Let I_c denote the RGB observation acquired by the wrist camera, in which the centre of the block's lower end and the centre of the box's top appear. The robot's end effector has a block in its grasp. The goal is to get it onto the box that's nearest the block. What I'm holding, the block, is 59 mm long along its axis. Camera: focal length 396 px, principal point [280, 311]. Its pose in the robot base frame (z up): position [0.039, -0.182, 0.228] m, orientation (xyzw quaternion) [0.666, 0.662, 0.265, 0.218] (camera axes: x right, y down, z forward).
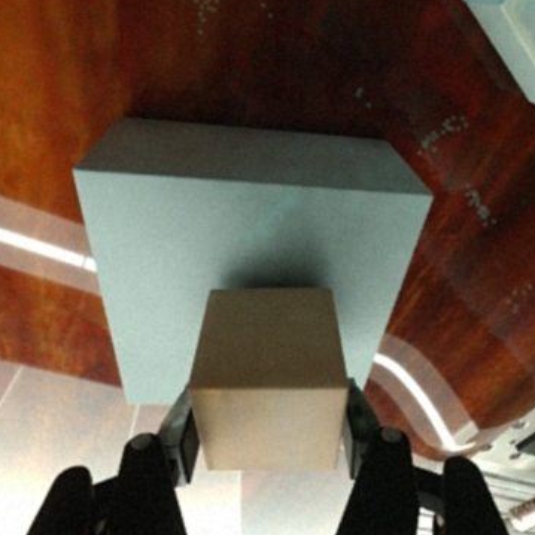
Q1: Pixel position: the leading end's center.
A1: [272, 332]

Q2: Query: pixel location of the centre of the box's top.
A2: [252, 319]

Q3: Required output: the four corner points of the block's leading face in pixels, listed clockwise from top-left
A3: [209, 287], [332, 286], [324, 370], [221, 371]

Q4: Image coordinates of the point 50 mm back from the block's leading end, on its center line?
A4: [270, 415]

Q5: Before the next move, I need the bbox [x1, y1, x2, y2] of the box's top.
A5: [69, 168, 435, 406]

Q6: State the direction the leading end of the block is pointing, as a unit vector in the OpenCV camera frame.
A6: [0.00, -0.63, 0.78]

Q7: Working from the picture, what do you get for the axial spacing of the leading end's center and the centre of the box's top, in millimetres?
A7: 8 mm

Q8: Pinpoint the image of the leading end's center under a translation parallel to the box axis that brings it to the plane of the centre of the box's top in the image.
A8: [271, 321]

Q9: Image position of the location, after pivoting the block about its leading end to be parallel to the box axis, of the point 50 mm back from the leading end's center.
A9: [278, 416]

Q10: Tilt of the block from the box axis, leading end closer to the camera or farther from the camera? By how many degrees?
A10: farther, 1°

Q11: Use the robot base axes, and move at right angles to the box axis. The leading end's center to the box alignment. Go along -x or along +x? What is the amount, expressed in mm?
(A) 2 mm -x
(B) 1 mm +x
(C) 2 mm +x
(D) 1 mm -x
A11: A

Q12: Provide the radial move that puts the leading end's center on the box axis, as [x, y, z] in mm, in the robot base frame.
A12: [-2.2, -9.7, 0.0]

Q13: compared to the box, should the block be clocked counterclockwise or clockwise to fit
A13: clockwise

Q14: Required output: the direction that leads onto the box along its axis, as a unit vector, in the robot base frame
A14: [0.00, 0.00, -1.00]

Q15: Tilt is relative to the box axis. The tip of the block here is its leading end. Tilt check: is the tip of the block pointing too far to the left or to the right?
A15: right

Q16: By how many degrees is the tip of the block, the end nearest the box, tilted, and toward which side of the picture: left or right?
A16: 4° to the right

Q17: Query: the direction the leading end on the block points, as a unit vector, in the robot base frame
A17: [0.02, 0.06, -1.00]
